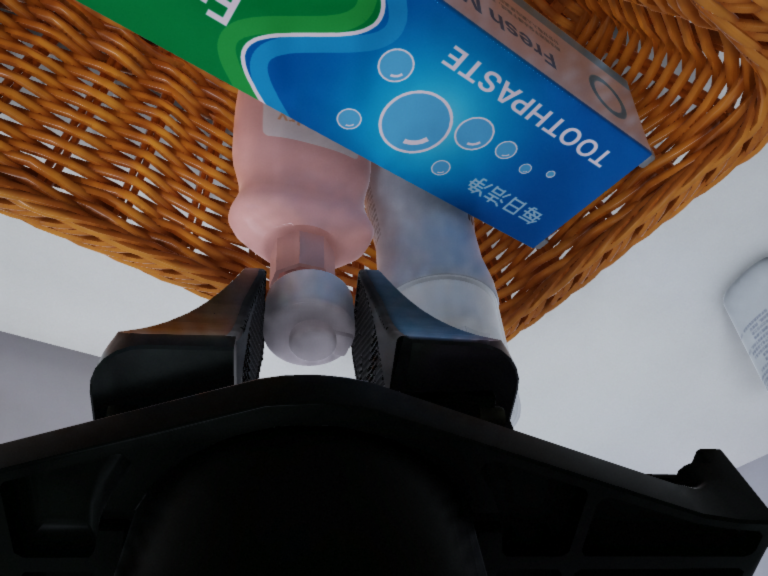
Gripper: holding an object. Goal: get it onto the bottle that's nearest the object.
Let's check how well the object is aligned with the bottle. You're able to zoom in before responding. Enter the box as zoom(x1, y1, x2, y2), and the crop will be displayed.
zoom(240, 200, 420, 380)
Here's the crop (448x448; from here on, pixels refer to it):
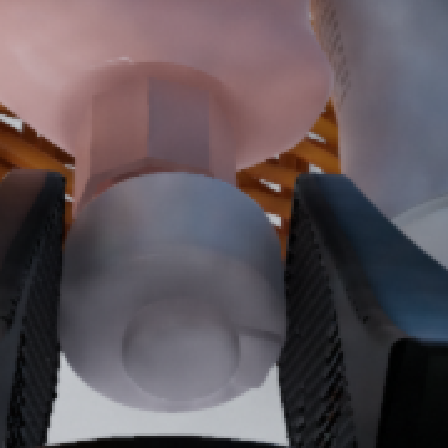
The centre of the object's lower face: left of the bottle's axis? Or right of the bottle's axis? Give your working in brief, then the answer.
Leading end at [173, 252], bottle at [154, 212]
Gap along the axis ≈ 10.1 mm
Pushed straight on, it lands at [173, 188]
Its miss has a component of 18.5 px right
Scale that way ≈ 8.23 px/mm
Offset = 18.5 / 8.23 = 2.2 mm
=> Right
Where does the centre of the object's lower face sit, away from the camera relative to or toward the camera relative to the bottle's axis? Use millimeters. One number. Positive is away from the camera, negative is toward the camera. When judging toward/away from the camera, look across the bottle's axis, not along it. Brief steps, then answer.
Leading end at [173, 252], bottle at [154, 212]
Gap along the axis ≈ 10.1 mm
Pushed straight on, it lands at [173, 188]
Its miss has a component of 23.3 px toward the camera
Scale that way ≈ 5.41 px/mm
Offset = 23.3 / 5.41 = 4.3 mm
=> -4.3
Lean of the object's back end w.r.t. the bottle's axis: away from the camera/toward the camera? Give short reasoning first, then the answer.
If it were straight, the object would be seen about 50° from end-on
It's seen about 40° from end-on
Its back end leans 50 - 40 = 10° toward the camera, so its leading end points away from the camera
=> Toward
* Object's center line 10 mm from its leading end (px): [172, 310]
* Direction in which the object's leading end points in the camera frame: [-0.08, -0.63, 0.77]
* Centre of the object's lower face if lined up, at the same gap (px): [154, 276]
